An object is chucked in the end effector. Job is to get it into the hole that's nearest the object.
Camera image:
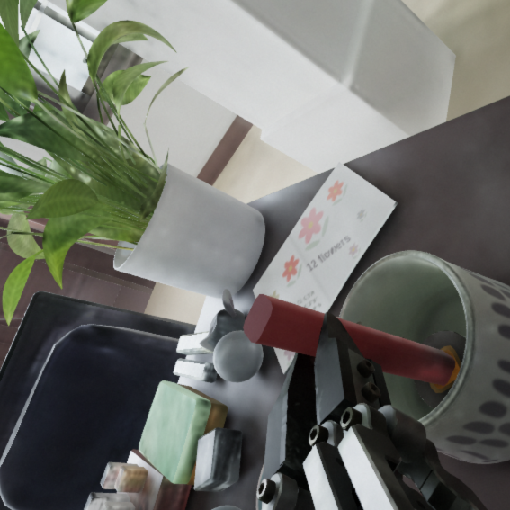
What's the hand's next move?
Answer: Swing the object's back end 2.9° away from the camera, pivoting on its leading end. Roll it 30.8° clockwise, as seen from its back end. Move the object 5.8 mm away from the camera. Then push it straight in.
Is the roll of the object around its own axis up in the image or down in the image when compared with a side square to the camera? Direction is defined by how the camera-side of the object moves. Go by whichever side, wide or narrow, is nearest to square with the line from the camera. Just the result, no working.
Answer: Down
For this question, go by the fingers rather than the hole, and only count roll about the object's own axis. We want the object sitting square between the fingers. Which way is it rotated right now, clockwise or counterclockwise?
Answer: Right now it's rotated counterclockwise, by 19.7°.
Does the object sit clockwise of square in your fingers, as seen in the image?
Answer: No
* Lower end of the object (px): (441, 367)
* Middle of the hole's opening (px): (443, 369)
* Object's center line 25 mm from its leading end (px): (413, 359)
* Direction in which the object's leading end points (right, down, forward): [0.73, 0.37, 0.57]
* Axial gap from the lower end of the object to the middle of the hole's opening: 9.9 mm
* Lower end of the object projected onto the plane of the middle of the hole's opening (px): (451, 371)
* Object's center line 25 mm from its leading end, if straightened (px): (411, 357)
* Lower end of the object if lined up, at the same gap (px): (432, 365)
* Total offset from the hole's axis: 5.8 mm
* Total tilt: 3.4°
